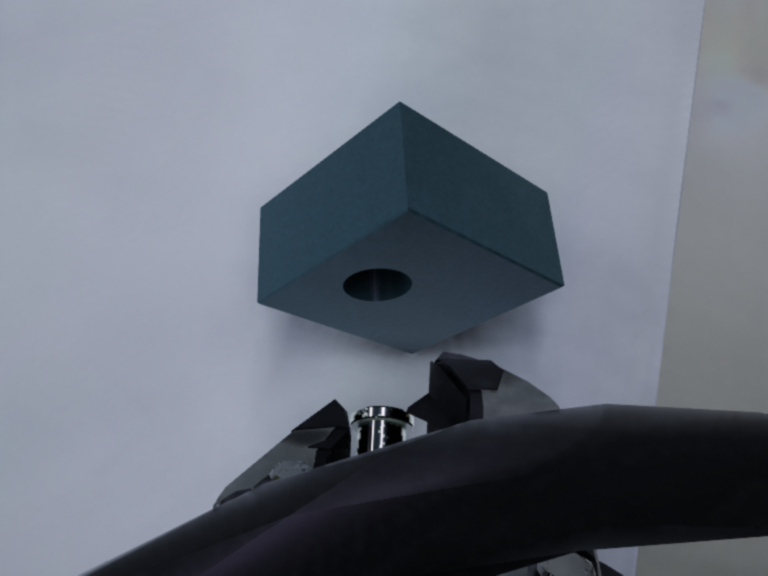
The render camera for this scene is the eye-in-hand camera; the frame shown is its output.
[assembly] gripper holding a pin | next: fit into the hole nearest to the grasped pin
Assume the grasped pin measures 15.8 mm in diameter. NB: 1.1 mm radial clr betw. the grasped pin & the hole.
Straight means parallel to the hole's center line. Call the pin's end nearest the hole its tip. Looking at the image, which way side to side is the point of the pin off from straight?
Right

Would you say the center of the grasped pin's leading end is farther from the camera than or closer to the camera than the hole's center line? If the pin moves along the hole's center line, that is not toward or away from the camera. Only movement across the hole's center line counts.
Farther

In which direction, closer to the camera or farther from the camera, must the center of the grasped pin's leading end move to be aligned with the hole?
Closer
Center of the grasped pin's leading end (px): (382, 416)
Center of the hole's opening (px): (377, 285)
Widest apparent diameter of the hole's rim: 69 px
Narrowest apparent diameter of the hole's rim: 32 px
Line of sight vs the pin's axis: 71 degrees
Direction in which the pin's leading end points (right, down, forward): [0.04, -0.87, 0.49]
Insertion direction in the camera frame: [-0.05, -0.88, 0.47]
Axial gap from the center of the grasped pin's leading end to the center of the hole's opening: 33.0 mm
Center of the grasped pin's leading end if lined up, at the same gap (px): (383, 406)
